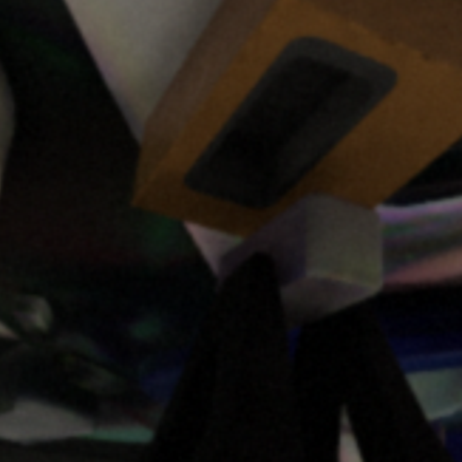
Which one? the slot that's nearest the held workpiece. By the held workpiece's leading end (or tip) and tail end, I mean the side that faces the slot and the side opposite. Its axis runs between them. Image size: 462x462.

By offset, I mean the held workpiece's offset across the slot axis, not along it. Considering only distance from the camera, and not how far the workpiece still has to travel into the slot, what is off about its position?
It is too far from the camera

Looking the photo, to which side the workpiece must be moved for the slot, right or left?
Left

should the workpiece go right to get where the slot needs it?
no

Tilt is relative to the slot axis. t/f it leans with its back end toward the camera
false

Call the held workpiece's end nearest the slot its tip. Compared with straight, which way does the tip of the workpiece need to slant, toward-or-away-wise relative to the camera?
Away from the camera

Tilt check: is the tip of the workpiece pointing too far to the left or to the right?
right

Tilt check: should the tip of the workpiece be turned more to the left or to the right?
left
